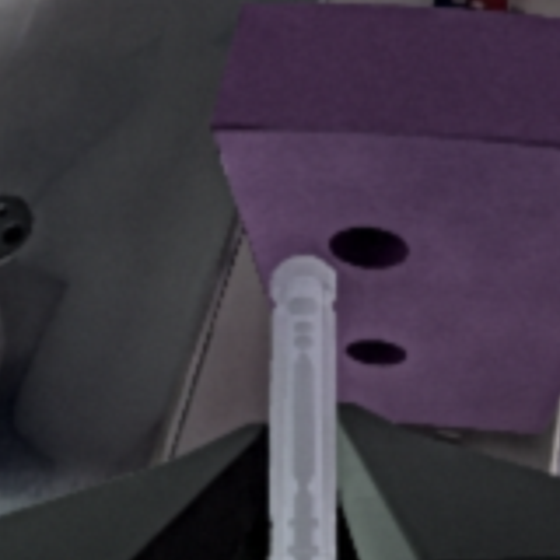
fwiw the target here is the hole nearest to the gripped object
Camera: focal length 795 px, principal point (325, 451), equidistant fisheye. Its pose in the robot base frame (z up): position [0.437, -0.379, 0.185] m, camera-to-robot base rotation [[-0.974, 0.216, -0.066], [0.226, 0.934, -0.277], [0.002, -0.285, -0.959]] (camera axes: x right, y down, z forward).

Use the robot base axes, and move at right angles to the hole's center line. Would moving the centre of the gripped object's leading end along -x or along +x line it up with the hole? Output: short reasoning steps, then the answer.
Move right ≈ 9.5 mm, along [-0.94, 0.34, -0.05]
Move to the far side ≈ -5.4 mm, along [0.05, -0.02, -1.00]
x: 9.5 × -0.94 + -5.4 × 0.05 = -9.2 mm
Final answer: -x
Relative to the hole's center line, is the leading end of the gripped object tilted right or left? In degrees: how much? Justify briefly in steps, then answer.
Leading end at (303, 267)
30 mm back along its center line: (303, 450)
If it were straight, that would be at (278, 450)
The difference has a component of 25.4 px right
At about 7.01 px/mm, that's 25.4 / 7.01 = 3.6 mm
Its rear end leans asin(3.6 / 30) = 7° that way, so its leading end points left
Final answer: 7° left
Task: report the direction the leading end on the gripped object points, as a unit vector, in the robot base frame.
[-0.22, -0.98, -0.02]
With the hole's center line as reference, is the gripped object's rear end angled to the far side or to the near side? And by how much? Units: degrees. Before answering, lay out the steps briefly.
If it were straight, the gripped object would be seen about 61° from end-on
It's seen about 59° from end-on
Its rear end leans 61 - 59 = 2° to the near side, so its leading end points to the far side
Final answer: 2° to the near side
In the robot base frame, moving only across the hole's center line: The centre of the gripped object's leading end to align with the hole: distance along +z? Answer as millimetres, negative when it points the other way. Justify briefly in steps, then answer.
Move right ≈ 9.5 mm, along [-0.94, 0.34, -0.05]
Move to the far side ≈ -5.4 mm, along [0.05, -0.02, -1.00]
z: 9.5 × -0.05 + -5.4 × -1.0 = 4.9 mm
Final answer: 4.9
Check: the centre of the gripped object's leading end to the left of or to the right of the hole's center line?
Left
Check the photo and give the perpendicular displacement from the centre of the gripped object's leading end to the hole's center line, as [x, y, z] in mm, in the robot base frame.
[-9.2, 3.3, 4.9]
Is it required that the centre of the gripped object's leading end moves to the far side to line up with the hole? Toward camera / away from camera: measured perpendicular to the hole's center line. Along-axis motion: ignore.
No
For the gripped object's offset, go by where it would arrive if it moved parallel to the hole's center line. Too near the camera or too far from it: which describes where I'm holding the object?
Too far from it.
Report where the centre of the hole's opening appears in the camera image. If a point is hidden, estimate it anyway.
(368, 248)
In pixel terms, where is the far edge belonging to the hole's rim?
(365, 268)
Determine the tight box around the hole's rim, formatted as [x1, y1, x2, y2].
[328, 226, 409, 269]
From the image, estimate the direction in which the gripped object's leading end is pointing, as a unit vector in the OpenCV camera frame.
[-0.01, -0.95, 0.30]
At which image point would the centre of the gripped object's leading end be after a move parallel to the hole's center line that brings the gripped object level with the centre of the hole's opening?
(305, 258)
